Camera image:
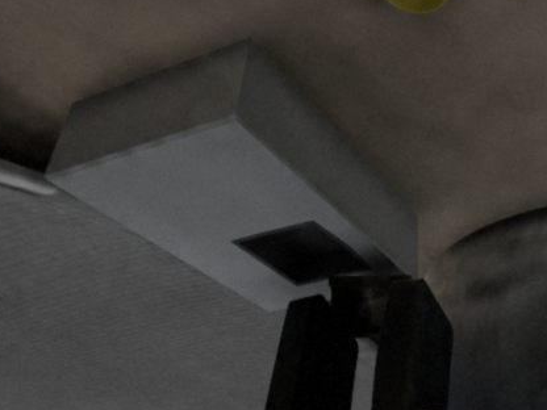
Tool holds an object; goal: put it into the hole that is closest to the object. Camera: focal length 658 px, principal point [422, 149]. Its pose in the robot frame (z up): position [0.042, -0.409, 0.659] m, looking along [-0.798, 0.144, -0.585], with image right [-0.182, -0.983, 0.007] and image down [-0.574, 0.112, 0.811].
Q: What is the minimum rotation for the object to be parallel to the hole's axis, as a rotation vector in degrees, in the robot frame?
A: [2, 9, 0]

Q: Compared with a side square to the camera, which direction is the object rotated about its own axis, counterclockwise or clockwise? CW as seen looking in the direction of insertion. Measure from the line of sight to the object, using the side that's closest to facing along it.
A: counterclockwise

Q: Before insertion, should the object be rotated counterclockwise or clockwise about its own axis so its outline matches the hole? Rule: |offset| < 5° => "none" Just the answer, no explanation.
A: counterclockwise

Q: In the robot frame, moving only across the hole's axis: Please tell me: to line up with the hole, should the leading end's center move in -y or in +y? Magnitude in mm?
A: +y, 14.6 mm

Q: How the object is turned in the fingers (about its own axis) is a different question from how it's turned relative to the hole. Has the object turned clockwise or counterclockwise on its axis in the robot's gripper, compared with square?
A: clockwise

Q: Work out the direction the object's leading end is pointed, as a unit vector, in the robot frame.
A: [0.15, -0.04, -0.99]

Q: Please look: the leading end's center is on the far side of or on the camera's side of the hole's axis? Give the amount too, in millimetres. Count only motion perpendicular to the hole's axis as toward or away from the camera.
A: far side, 1.9 mm

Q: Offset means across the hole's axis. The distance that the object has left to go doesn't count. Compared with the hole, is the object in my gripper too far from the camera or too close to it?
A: It's too far from the camera.

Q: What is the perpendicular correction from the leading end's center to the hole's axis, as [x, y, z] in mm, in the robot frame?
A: [6.7, 14.6, 0.0]

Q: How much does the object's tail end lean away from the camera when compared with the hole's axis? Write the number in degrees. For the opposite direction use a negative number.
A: 9

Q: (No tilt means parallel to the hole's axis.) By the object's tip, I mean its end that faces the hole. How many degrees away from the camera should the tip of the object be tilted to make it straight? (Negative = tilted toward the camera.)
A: 9°
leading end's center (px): [379, 288]
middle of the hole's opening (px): [306, 255]
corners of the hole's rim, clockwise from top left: [237, 242], [315, 223], [369, 268], [297, 283]
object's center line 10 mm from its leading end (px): [377, 336]
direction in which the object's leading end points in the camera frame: [0.01, -0.89, 0.45]
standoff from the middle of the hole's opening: 5.9 mm
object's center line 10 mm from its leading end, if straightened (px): [377, 334]
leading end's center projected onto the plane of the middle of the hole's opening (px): [380, 263]
